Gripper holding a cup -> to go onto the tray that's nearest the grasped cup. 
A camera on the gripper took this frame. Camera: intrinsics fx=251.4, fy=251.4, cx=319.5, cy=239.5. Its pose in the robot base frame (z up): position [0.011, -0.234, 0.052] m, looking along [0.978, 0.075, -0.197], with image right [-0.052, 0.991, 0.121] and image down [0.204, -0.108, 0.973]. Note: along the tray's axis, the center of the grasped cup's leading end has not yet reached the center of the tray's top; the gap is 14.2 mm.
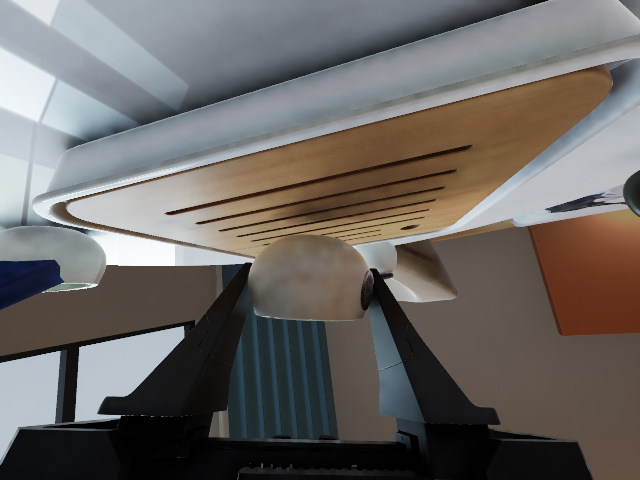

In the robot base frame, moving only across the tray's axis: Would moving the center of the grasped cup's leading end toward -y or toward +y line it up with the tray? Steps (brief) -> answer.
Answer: Move to the right ≈ 12.5 mm, along [-0.09, 1.00, 0.00]
Move further from the camera ≈ 18.8 mm, along [1.00, 0.09, 0.00]
y: 12.5 × 1.0 + 18.8 × 0.09 = 14.2 mm
=> +y

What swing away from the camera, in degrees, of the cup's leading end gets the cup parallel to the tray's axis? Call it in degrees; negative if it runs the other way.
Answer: -1

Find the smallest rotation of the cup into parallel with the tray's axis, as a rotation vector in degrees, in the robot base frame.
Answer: [-9, 1, 0]

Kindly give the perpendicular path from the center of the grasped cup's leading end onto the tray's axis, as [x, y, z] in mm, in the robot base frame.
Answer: [17.6, 14.1, 0.0]

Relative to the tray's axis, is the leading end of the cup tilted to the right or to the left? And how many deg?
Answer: right, 9°

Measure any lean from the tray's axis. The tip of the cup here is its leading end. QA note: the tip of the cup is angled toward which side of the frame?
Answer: Right

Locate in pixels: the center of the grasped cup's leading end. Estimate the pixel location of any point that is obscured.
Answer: (312, 242)

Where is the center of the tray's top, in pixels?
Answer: (330, 223)

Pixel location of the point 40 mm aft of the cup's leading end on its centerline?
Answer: (309, 314)

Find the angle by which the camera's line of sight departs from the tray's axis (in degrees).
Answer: 75°

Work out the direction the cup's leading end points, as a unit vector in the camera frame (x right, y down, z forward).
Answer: [0.04, -0.98, 0.22]

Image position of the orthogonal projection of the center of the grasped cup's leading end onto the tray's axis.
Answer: (333, 244)

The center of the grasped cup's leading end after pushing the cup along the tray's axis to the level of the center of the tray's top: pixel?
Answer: (309, 218)
